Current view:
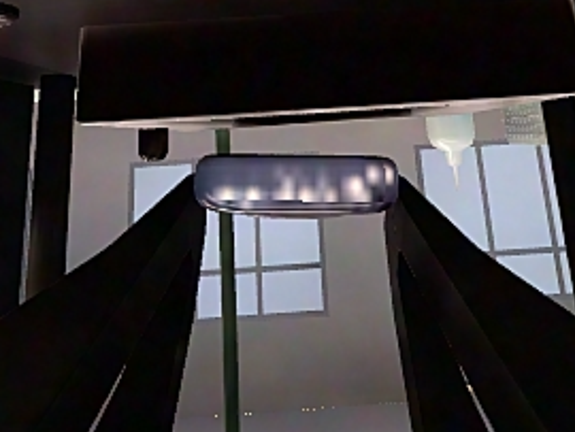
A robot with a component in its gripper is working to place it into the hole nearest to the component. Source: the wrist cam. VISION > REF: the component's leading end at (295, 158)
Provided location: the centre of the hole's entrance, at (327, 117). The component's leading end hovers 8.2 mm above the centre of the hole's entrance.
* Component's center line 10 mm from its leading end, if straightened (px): (297, 207)
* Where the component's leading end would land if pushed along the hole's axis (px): (293, 120)
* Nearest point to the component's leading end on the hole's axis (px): (330, 156)
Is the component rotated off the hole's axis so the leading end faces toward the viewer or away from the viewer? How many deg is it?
Away, 4°
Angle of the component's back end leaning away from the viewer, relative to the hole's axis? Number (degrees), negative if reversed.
-4
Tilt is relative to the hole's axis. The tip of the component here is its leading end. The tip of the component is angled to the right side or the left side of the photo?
It is angled to the right side.
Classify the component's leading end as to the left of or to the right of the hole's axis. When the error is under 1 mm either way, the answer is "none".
Left
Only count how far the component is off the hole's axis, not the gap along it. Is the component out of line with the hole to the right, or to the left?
left
